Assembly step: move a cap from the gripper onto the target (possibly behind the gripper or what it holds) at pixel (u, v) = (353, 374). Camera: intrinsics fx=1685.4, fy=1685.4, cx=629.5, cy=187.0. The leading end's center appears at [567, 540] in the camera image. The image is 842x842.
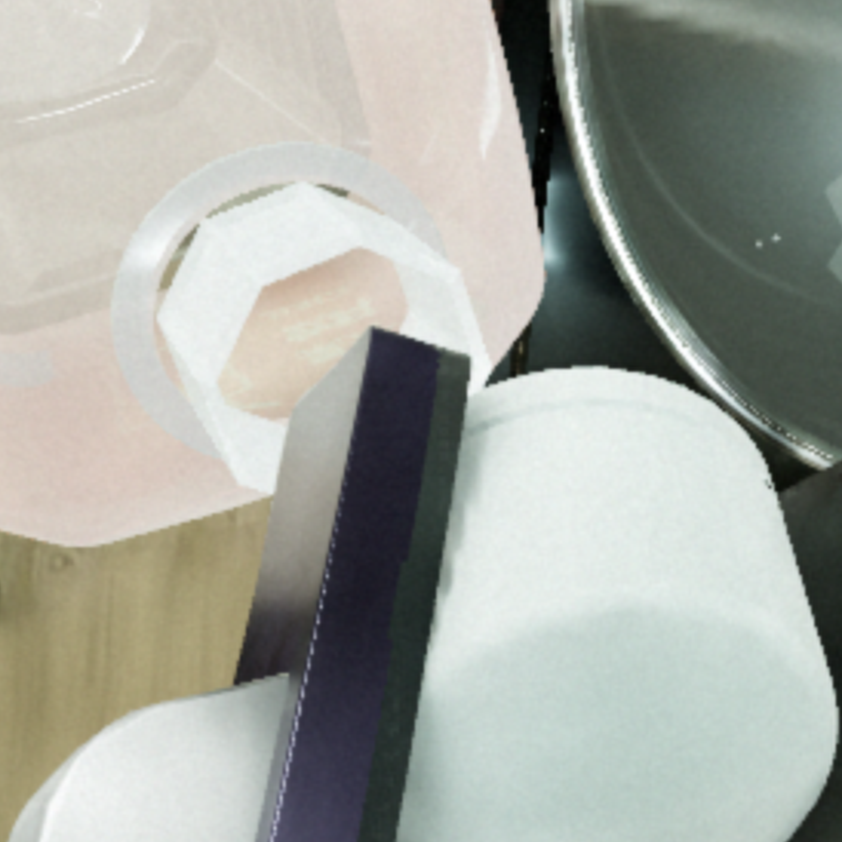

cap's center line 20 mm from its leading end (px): [604, 740]
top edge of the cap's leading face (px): [571, 362]
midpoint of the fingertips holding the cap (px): [617, 431]
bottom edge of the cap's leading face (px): [563, 699]
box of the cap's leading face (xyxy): [353, 366, 774, 696]
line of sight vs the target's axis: 25°
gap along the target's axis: 30.8 mm
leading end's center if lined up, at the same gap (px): [470, 512]
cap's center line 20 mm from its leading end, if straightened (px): [687, 667]
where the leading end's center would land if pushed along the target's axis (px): [436, 402]
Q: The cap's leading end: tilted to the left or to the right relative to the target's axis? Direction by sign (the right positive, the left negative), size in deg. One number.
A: +15
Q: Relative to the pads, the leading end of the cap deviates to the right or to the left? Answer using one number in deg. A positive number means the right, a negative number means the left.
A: 0
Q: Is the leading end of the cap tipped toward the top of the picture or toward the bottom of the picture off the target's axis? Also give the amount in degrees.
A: up, 13°
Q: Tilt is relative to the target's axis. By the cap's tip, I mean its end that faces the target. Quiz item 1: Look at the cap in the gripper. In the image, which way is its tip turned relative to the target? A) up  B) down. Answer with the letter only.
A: A
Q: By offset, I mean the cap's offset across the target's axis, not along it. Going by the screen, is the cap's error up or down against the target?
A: The error is down on the screen.
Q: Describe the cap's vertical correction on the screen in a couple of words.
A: Move it up
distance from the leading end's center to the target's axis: 8.5 mm
